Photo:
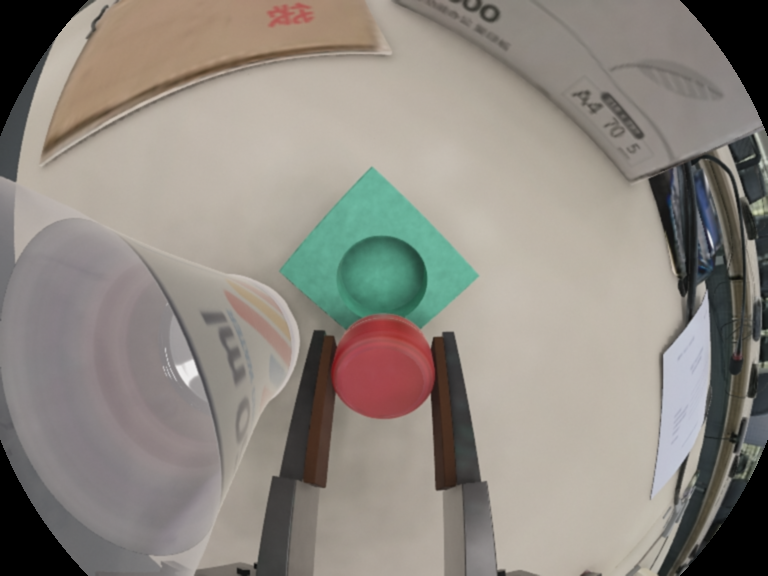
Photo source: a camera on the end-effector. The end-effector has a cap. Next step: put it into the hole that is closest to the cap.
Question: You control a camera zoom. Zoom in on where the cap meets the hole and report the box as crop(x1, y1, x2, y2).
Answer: crop(260, 140, 580, 460)
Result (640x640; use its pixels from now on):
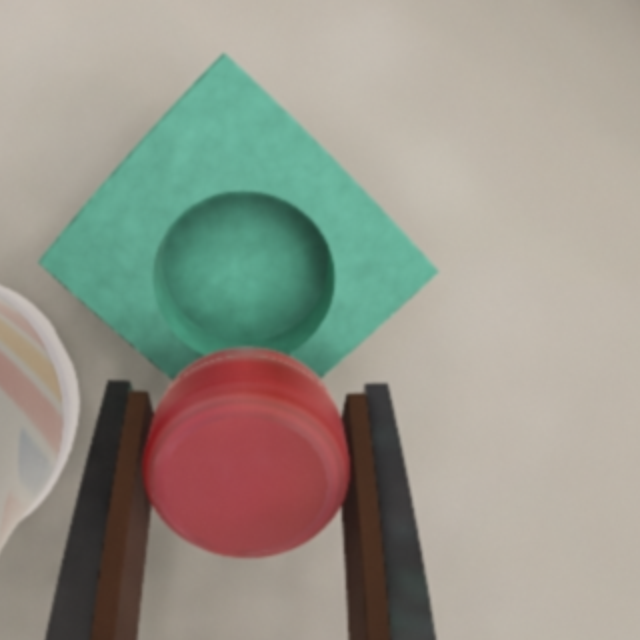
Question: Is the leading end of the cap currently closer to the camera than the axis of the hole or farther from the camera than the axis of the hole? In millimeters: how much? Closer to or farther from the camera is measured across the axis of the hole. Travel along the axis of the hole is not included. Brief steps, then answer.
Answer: Leading end at [247, 430], hole at [243, 282]
Gap along the axis ≈ 14.2 mm
Pushed straight in, it lands at [249, 391]
Its miss has a component of 108.8 px farther from the camera
Scale that way ≈ 4.83 px/mm
Offset = 108.8 / 4.83 = 22.5 mm
Answer: farther, 22.5 mm
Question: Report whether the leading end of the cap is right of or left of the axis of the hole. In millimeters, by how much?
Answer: right, 2.1 mm
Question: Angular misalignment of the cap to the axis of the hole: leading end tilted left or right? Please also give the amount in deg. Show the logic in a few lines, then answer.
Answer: Leading end at [247, 430]
10 mm back along its center line: [246, 460]
If it were straight, that would be at [246, 464]
The difference has a component of 0.4 px left
At about 6.28 px/mm, that's 0.4 / 6.28 = 0.1 mm
Its tail end leans asin(0.1 / 10) = 1° that way, so its leading end points right
Answer: right, 1°
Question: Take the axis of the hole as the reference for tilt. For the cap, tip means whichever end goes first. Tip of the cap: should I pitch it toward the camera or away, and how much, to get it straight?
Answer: Toward, 5°
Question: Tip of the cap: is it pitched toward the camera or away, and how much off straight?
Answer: Away, 5°
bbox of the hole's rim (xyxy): [153, 191, 334, 364]
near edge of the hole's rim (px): [247, 191]
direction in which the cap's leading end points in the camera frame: [0.02, -0.26, 0.97]
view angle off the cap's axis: 29°
